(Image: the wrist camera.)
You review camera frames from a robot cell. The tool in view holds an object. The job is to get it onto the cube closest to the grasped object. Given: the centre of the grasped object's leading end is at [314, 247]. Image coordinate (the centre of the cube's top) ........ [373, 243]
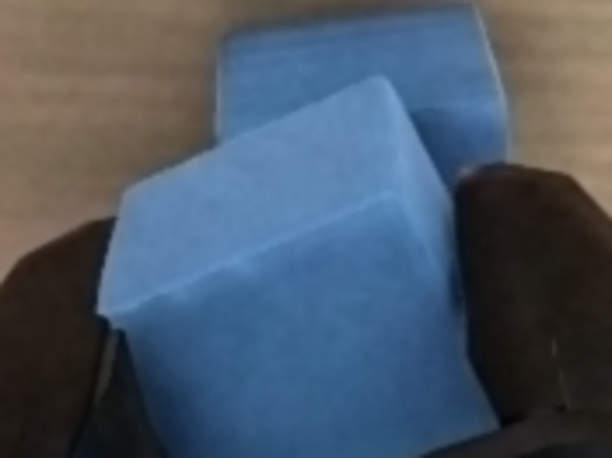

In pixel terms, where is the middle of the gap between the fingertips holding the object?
[315, 287]
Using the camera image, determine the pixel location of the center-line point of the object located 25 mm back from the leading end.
[309, 376]
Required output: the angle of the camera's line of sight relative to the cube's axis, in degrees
30°
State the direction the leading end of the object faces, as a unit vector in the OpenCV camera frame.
[0.01, -0.36, 0.93]
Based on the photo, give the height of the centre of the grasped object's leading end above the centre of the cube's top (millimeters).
3.4 mm
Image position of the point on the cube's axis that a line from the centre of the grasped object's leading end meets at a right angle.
[376, 260]
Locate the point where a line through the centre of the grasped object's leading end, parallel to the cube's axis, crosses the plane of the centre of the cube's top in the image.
[312, 230]
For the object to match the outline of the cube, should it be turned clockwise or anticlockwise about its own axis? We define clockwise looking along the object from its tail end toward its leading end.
Clockwise
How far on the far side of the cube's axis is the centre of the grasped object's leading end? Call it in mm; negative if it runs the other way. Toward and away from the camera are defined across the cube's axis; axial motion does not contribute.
-2.4
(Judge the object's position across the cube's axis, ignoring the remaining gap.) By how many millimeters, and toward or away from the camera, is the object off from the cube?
2.4 mm toward the camera.
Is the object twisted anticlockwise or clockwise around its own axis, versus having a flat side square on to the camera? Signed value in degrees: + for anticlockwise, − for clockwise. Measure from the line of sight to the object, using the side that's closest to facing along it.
29
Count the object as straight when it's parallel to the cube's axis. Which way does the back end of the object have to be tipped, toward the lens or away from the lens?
Away from the lens
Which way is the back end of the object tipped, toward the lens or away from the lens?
Toward the lens
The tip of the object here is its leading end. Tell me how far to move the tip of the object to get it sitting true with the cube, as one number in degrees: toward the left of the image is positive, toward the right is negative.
4°
